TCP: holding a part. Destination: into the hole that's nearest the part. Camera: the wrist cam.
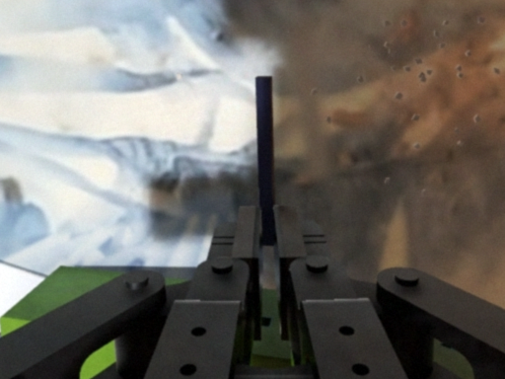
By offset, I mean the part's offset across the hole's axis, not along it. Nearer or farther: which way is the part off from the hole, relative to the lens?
Farther
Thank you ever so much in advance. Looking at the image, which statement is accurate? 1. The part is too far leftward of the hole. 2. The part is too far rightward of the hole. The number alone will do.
2
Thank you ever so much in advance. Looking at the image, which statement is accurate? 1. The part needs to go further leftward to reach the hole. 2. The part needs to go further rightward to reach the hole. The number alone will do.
1
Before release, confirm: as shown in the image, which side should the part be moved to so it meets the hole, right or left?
Left
